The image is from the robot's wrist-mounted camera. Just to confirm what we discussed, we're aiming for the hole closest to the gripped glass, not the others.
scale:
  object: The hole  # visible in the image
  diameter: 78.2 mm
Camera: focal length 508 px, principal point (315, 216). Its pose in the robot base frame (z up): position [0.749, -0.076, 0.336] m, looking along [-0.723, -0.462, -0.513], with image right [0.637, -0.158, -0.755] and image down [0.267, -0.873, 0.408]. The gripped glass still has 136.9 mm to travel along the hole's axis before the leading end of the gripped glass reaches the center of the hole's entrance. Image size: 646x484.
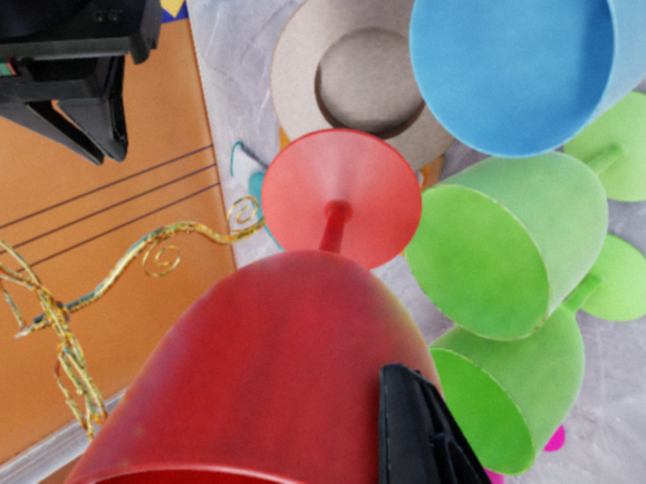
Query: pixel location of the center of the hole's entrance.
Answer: (371, 87)

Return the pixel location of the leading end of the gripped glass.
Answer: (340, 204)

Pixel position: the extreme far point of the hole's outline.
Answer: (362, 141)

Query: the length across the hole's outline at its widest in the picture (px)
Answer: 116 px

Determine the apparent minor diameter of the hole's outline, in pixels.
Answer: 114 px

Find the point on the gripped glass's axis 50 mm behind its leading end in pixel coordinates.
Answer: (326, 263)

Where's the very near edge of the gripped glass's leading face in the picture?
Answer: (351, 128)

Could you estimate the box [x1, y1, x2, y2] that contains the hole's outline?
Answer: [314, 27, 429, 141]

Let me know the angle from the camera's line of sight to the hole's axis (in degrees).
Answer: 15 deg

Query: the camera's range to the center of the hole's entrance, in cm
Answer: 35.9 cm

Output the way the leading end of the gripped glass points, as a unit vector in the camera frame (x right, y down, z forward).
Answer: [0.14, -0.47, 0.87]

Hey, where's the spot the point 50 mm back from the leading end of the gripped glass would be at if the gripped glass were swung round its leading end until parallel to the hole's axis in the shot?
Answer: (329, 265)

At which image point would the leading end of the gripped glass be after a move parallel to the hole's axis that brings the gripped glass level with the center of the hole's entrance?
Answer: (356, 114)

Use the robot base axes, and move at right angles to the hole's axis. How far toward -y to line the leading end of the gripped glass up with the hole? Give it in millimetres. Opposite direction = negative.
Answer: -18

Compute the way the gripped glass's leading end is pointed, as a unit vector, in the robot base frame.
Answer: [-0.66, -0.02, -0.75]

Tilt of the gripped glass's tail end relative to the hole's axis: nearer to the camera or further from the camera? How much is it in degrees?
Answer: nearer, 1 deg

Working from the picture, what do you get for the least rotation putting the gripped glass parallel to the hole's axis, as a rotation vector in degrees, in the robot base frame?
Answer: [1, 1, -1]

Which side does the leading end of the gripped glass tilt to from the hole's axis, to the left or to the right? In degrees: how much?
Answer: right, 1 deg

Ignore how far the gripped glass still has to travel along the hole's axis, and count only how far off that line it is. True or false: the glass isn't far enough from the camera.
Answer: False

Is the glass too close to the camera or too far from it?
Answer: Too far

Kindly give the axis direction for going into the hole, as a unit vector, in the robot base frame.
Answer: [-0.68, 0.00, -0.74]

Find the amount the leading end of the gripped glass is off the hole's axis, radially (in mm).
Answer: 21 mm
